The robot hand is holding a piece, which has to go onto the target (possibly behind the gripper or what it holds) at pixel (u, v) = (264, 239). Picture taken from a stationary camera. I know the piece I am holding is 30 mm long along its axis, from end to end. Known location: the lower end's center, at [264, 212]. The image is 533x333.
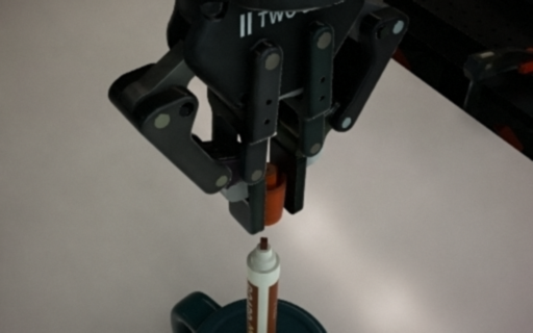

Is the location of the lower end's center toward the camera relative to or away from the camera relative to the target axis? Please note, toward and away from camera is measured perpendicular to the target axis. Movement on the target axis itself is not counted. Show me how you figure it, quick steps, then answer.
Lower end at [264, 212], target at [264, 239]
Gap along the axis ≈ 15.4 mm
Pushed straight on, it lands at [263, 232]
Its miss has a component of 7.1 px away from the camera
Scale that way ≈ 1.5 px/mm
Offset = 7.1 / 1.5 = 4.7 mm
Answer: away
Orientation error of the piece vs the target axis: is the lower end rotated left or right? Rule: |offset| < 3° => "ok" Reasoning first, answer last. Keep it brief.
Lower end at [264, 212]
30 mm back along its center line: [266, 169]
If it were straight, that would be at [265, 169]
The difference has a component of 0.6 px right
At about 2.14 px/mm, that's 0.6 / 2.14 = 0.3 mm
Its upper end leans asin(0.3 / 30) = 1° that way, so its lower end points left
Answer: ok
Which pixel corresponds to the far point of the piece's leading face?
[264, 199]
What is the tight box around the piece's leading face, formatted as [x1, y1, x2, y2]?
[246, 199, 282, 226]
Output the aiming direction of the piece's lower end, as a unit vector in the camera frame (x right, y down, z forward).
[-0.03, 0.72, 0.69]
